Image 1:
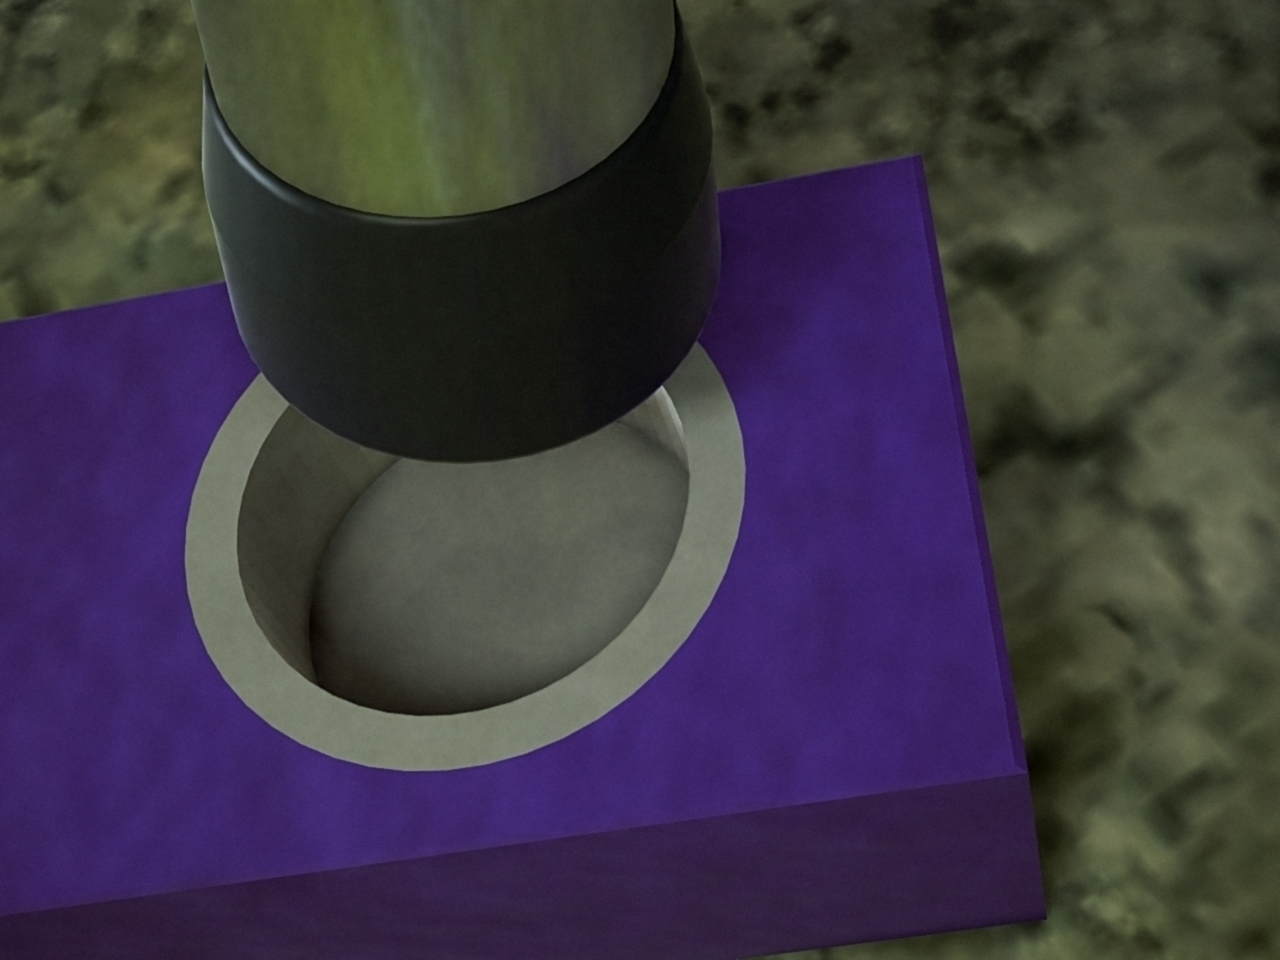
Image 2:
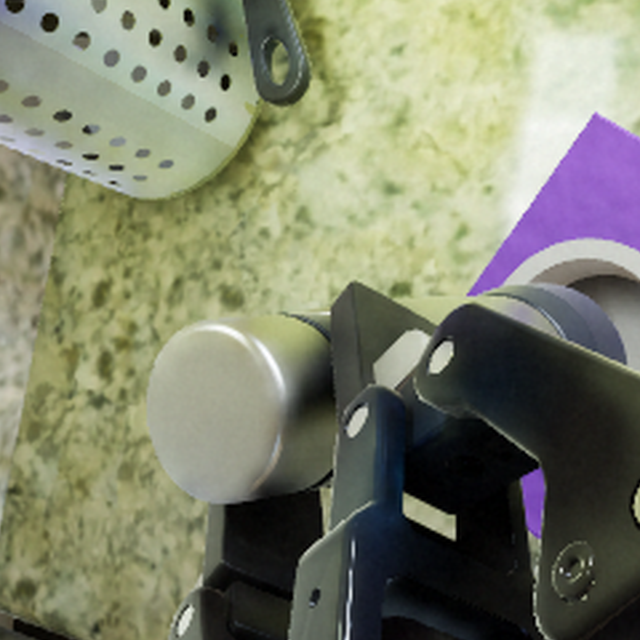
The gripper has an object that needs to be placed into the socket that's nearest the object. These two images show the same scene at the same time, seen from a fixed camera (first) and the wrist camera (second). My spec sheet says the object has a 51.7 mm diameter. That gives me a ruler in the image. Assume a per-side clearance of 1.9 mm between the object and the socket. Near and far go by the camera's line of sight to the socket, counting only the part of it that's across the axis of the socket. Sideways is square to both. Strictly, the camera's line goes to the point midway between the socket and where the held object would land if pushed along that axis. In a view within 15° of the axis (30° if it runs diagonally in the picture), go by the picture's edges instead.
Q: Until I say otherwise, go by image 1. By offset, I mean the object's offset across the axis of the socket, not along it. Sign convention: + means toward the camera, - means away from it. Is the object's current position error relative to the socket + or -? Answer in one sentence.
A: The error is -.
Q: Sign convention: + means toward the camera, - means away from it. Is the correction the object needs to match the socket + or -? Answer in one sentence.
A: The correction is +.
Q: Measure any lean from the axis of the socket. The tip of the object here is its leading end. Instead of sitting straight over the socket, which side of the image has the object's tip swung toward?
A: Left
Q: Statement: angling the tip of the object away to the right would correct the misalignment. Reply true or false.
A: true
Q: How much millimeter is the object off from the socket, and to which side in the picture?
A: 13.9 mm to the right
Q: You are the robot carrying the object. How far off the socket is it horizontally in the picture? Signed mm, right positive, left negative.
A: +13.9 mm
